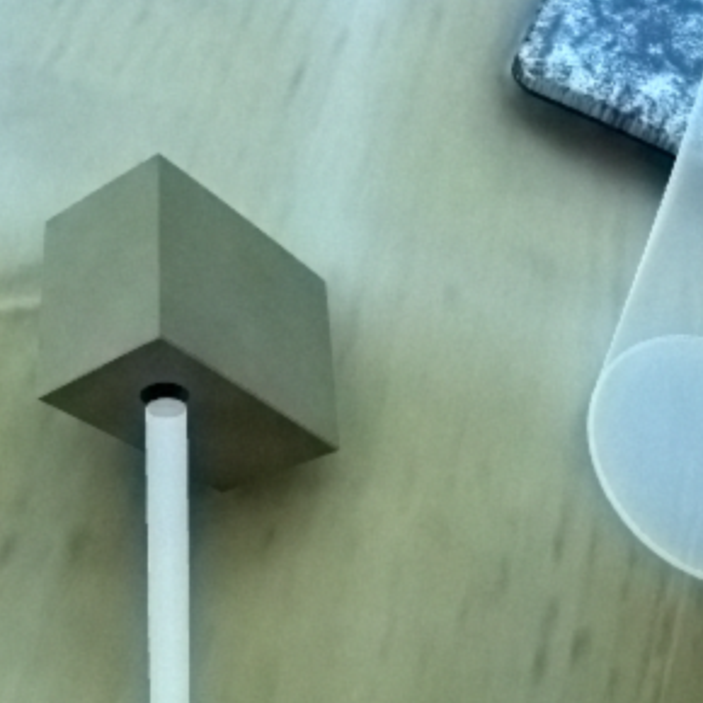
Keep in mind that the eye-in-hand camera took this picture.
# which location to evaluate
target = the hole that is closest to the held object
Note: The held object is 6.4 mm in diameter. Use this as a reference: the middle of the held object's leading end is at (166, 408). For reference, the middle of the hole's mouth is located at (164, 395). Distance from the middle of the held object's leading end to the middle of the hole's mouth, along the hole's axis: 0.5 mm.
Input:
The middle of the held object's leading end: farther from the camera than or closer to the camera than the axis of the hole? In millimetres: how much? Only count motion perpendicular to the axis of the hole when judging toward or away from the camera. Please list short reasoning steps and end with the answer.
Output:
Leading end at (166, 408), hole at (164, 395)
Gap along the axis ≈ 0.5 mm
Pushed straight in, it lands at (166, 405)
Its miss has a component of 10.0 px farther from the camera
Scale that way ≈ 3.11 px/mm
Offset = 10.0 / 3.11 = 3.2 mm
So: Farther, 3.2 mm
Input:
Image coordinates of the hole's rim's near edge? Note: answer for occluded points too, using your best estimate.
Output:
(164, 382)
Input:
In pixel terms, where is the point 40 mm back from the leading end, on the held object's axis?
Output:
(168, 638)
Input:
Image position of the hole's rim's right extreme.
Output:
(189, 395)
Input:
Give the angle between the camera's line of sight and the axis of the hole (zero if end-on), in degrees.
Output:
59°
